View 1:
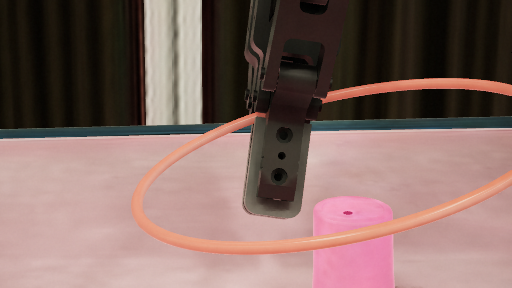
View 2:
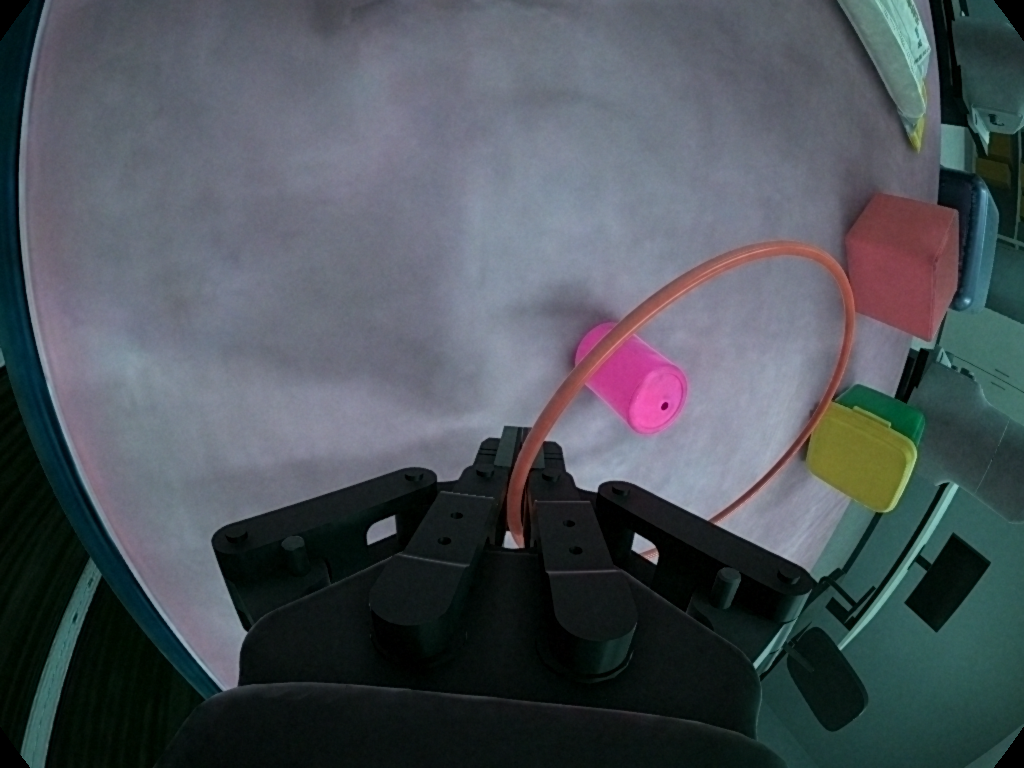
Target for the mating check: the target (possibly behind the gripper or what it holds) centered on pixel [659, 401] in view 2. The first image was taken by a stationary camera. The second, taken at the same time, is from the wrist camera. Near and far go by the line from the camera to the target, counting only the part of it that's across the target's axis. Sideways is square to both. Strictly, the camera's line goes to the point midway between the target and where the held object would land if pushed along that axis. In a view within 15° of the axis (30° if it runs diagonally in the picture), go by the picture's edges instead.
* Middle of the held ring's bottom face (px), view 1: [340, 159]
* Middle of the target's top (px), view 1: [352, 208]
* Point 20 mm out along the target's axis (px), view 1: [354, 154]
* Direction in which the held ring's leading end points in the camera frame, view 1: [0.23, 0.93, 0.30]
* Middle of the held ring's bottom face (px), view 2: [709, 442]
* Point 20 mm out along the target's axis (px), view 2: [695, 428]
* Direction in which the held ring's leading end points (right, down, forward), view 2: [-0.31, -0.60, 0.74]
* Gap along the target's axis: 2.09 cm
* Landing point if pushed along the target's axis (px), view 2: [673, 414]
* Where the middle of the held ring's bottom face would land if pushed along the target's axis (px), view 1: [339, 217]
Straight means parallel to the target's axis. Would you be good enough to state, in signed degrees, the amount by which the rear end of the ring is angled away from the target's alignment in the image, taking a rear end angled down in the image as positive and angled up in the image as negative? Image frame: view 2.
+11°
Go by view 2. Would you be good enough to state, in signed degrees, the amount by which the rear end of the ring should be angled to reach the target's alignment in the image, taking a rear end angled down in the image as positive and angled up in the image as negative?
-11°
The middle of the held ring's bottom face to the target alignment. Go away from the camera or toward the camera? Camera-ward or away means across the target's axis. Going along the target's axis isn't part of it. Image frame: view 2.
Toward
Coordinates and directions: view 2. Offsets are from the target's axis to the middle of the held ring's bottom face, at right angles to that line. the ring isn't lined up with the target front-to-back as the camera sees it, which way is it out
back, away from the camera
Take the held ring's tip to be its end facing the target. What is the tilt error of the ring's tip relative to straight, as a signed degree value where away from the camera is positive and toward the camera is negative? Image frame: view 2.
-7°
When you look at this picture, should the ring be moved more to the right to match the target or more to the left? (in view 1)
right
